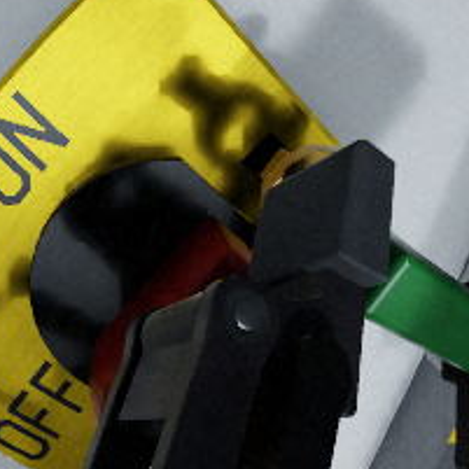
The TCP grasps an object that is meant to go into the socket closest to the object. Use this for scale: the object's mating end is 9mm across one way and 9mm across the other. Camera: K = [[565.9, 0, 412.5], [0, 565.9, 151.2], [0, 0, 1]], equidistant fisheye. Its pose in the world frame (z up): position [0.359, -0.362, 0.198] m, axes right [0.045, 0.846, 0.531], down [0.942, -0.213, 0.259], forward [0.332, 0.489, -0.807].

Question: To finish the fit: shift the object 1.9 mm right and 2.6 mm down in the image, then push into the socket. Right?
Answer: No. Turn the object 7.8° clockwise, as seen from its tail end. Then make that move, and guide it straight in.
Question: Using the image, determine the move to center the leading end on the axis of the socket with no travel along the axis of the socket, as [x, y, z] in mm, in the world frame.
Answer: [2.7, 1.8, 0.0]
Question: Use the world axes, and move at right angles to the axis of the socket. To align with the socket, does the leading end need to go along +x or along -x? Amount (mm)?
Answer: 2.7 mm +x
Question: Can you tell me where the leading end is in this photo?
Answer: (280, 168)
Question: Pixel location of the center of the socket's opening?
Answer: (269, 160)
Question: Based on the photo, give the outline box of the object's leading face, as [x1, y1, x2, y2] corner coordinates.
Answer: [258, 146, 301, 190]
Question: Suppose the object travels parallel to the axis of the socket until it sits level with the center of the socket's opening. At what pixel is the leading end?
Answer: (261, 153)
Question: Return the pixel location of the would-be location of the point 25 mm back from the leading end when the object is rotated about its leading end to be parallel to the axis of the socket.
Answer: (320, 203)
